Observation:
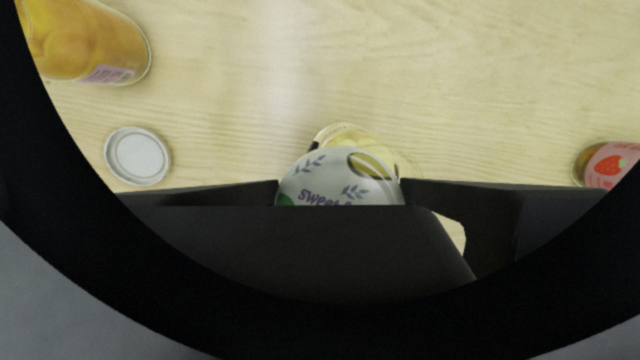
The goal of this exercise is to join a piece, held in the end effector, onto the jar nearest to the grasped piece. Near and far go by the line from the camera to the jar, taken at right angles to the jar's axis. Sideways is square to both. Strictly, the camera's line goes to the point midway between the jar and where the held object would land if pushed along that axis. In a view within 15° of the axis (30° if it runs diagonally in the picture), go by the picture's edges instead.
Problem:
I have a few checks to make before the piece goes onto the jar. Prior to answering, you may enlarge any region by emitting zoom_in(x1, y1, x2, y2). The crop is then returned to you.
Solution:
zoom_in(150, 70, 440, 360)
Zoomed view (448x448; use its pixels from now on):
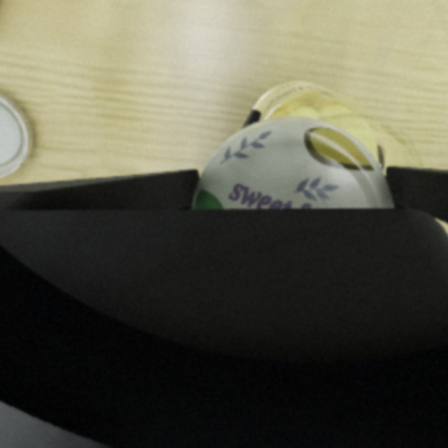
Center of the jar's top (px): [352, 201]
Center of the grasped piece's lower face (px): [291, 211]
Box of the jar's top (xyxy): [272, 120, 431, 272]
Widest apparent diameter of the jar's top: 163 px
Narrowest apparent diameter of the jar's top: 143 px
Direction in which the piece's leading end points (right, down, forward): [0.09, -0.28, 0.96]
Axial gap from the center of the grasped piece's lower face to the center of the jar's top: 8 mm
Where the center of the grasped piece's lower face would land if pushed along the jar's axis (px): [287, 201]

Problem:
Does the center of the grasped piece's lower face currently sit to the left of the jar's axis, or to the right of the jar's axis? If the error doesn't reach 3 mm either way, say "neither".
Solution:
Left

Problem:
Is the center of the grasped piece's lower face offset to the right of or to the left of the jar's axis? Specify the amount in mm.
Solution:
19 mm left

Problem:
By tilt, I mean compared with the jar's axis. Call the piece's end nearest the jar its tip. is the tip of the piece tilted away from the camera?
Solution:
yes

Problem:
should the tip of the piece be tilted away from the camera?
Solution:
no

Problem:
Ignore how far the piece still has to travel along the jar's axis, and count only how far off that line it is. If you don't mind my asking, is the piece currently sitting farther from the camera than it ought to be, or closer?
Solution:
closer

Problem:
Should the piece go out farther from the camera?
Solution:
Yes

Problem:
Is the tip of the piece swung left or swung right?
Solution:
It's swung right.

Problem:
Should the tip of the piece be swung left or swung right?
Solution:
It should be swung left.
